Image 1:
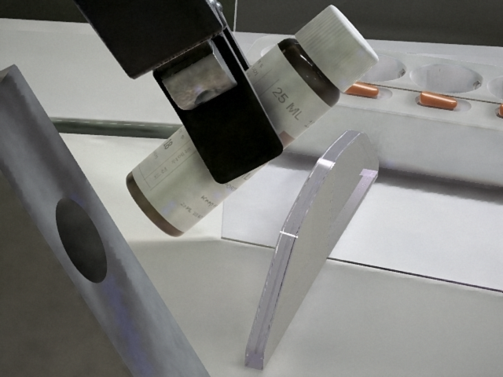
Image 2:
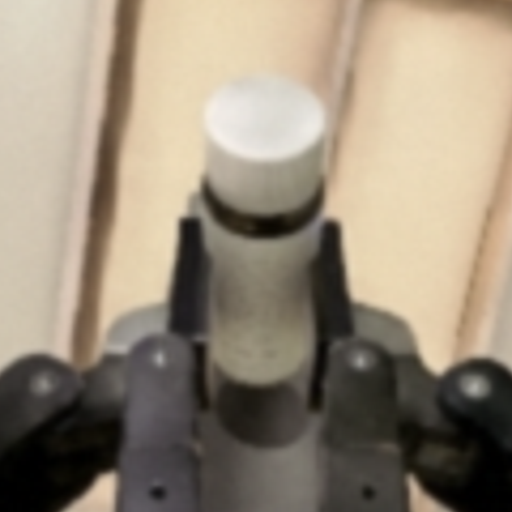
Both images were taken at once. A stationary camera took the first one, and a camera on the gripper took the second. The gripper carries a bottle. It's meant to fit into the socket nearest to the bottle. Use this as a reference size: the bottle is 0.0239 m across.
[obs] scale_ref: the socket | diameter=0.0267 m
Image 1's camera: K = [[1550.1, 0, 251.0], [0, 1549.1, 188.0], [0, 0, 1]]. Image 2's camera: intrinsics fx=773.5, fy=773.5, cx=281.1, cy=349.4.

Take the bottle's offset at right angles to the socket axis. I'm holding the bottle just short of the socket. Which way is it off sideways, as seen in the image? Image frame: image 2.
Left.
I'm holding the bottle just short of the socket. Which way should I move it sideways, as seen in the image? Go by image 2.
Right.
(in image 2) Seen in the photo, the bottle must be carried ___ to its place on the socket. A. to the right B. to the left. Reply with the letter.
A
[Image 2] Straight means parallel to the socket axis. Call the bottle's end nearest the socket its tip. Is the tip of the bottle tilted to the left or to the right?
The tip is tilted to the right.
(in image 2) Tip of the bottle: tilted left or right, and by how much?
Right by 8.1°
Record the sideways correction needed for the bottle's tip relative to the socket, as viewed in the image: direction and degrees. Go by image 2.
Left, 8.1°
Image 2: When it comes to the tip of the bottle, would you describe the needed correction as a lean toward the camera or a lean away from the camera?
Toward
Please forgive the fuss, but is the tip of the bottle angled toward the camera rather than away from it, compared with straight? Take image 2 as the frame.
No
